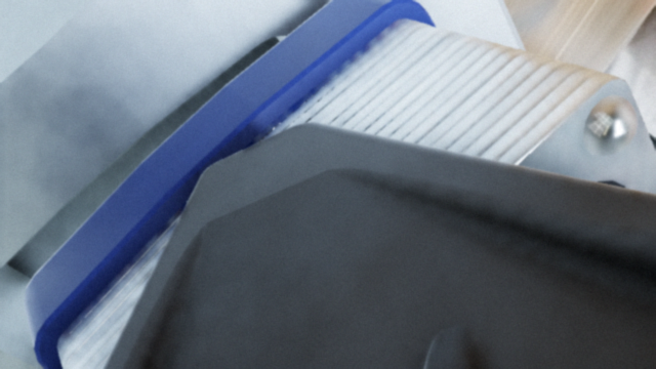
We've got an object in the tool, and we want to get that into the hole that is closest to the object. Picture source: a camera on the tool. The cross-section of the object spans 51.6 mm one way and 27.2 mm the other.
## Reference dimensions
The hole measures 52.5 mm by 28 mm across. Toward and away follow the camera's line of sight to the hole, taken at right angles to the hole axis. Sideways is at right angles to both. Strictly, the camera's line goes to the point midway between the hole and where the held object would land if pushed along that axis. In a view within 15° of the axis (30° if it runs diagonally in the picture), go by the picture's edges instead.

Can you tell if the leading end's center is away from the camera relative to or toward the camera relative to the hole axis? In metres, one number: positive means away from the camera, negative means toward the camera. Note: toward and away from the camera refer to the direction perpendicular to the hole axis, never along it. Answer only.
-0.004
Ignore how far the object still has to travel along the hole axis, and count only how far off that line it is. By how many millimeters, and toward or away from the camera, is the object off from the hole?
4 mm toward the camera.
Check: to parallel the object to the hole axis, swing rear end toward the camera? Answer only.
no
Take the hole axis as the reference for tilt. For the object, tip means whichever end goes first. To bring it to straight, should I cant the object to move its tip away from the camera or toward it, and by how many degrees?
Tip toward the camera, 10°
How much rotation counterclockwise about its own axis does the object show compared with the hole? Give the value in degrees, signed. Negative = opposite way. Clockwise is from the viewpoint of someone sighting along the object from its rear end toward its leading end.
-2
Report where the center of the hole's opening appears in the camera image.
[184, 228]
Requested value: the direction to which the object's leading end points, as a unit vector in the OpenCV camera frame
[-0.46, -0.34, 0.82]
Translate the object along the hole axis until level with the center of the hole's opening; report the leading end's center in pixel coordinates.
[231, 168]
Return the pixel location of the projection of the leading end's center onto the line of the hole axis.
[202, 260]
